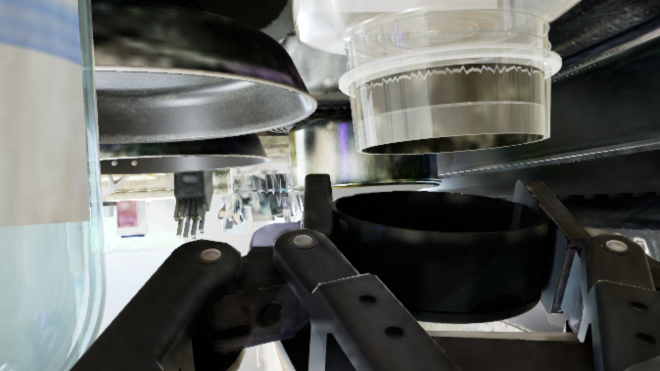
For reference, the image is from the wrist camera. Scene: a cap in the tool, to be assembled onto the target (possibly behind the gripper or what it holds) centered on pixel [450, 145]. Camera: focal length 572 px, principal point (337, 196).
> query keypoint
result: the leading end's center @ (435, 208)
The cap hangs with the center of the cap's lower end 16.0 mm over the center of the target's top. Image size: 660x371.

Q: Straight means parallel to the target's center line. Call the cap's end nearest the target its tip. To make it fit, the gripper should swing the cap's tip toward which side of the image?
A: Left

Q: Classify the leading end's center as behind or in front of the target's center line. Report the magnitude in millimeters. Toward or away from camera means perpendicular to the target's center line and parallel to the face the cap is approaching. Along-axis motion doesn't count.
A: Unclear from this view: probably between 6.0 mm in front and 7.0 mm behind. I'd look again from closer, or from another side.

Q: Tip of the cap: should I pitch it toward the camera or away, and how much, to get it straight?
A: Away, 10°

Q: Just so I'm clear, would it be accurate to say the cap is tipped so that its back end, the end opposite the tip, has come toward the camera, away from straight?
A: No

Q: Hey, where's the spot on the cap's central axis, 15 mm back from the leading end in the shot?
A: (432, 264)

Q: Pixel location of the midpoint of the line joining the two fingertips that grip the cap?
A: (419, 199)

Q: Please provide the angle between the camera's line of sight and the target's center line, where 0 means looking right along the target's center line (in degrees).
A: 85

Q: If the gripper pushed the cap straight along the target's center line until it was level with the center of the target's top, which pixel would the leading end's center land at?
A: (431, 146)
